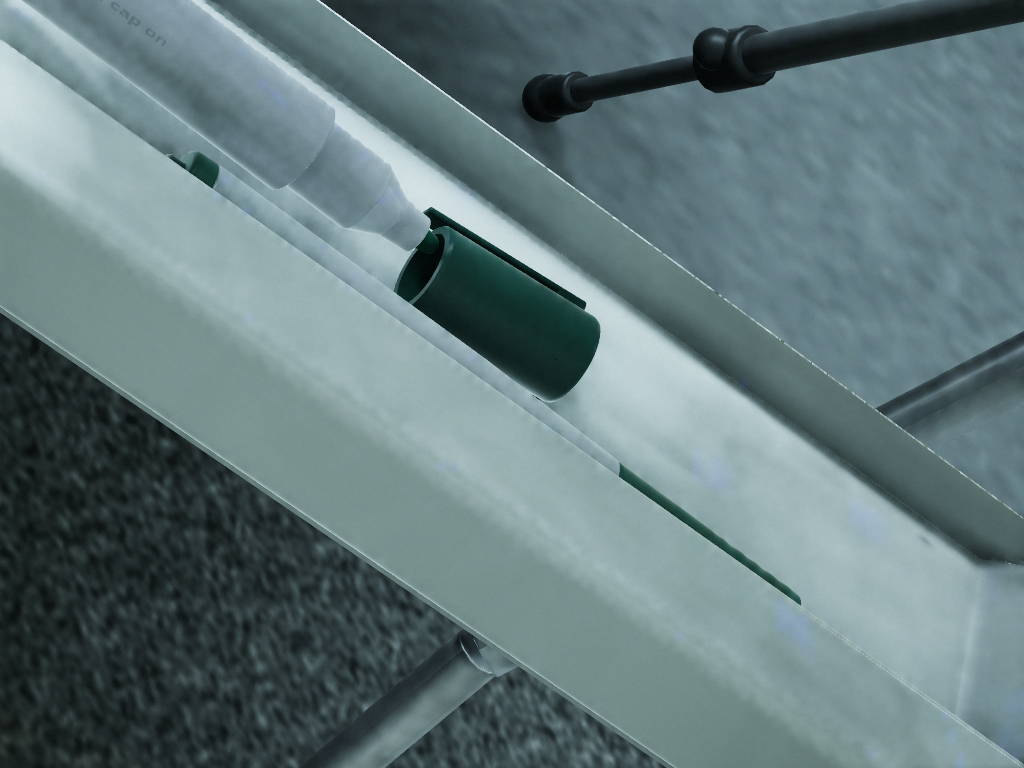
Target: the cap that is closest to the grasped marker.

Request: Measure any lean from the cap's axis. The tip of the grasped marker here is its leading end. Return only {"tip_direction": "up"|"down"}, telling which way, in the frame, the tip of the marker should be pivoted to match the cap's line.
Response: {"tip_direction": "up"}
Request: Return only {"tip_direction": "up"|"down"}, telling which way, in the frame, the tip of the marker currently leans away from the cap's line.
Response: {"tip_direction": "down"}
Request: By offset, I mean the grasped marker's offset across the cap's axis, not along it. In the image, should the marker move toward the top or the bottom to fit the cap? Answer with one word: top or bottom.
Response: bottom
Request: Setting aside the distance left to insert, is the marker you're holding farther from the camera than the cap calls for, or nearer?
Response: Nearer
